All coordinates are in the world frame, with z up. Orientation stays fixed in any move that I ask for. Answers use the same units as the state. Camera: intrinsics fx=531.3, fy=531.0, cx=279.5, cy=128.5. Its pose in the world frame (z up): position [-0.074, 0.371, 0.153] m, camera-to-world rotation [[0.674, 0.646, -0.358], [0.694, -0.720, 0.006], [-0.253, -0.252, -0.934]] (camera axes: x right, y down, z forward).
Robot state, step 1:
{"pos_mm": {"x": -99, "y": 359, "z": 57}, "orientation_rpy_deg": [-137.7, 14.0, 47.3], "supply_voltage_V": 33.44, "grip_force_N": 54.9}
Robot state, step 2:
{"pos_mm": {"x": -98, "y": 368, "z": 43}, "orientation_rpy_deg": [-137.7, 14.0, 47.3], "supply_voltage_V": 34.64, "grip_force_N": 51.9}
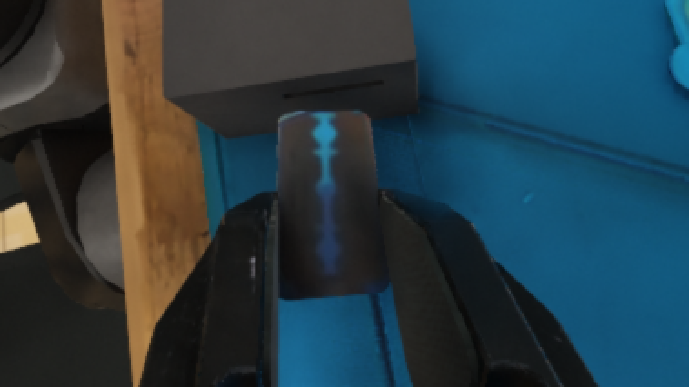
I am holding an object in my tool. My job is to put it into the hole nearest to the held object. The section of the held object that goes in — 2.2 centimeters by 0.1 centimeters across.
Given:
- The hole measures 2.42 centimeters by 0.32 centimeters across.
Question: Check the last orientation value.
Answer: [-137.7, 14.0, 47.3]
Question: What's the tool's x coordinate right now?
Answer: -98
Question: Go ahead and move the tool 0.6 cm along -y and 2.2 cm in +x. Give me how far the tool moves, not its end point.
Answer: {"x": 22, "y": -6, "z": 0}
